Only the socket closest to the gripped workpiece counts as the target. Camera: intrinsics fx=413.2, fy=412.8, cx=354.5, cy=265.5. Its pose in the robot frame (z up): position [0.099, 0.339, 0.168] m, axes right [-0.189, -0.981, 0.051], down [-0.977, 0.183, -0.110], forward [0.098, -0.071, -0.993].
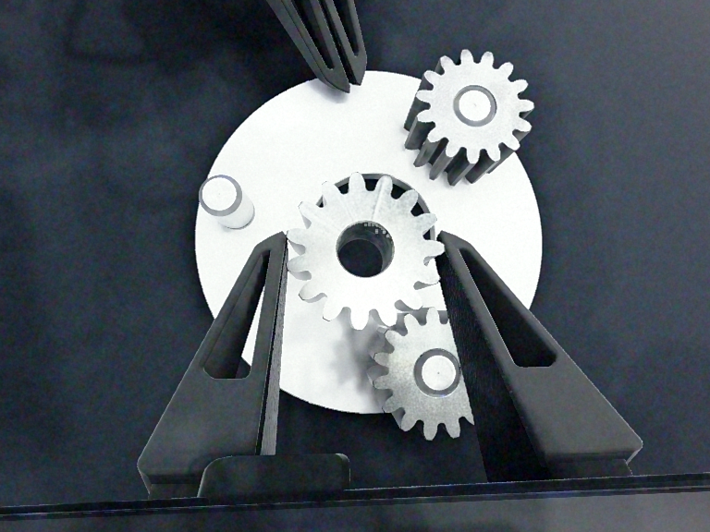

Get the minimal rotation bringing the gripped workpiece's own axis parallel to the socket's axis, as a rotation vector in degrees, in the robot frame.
[0, -1, 0]
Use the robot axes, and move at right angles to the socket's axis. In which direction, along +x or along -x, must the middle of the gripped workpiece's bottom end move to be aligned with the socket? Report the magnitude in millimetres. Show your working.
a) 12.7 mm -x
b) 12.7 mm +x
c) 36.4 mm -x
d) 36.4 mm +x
Move right ≈ 6.6 mm, along [-0.19, -0.98, 0.00]
Move down in the image ≈ -14.2 mm, along [-0.98, 0.19, 0.00]
x: 6.6 × -0.19 + -14.2 × -0.98 = 12.7 mm
=> b
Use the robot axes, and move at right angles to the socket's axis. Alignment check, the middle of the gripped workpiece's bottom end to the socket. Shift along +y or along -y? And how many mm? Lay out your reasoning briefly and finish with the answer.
Move right ≈ 6.6 mm, along [-0.19, -0.98, 0.00]
Move down in the image ≈ -14.2 mm, along [-0.98, 0.19, 0.00]
y: 6.6 × -0.98 + -14.2 × 0.19 = -9.2 mm
=> 9.2 mm -y
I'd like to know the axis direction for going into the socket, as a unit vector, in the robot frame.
[0.00, 0.00, -1.00]
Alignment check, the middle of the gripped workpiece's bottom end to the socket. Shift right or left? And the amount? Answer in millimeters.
6.6 mm right
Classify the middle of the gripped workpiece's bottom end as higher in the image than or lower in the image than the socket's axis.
Lower
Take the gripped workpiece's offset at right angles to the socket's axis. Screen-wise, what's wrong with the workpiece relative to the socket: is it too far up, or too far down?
It's too far down on the screen.
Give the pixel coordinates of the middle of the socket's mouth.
(372, 234)
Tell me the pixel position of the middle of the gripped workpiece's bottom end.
(359, 261)
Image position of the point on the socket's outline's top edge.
(371, 172)
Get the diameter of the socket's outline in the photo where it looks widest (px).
127
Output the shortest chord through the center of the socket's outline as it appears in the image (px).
124
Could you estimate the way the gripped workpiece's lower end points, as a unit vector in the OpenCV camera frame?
[-0.05, 0.12, 0.99]
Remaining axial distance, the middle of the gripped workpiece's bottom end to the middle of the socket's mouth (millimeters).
Hard to tell when looking along the axis: about 14 to 31 mm. A look from the side would settle it.
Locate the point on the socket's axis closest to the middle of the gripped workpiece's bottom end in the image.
(379, 219)
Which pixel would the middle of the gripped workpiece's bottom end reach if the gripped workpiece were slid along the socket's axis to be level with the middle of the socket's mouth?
(355, 270)
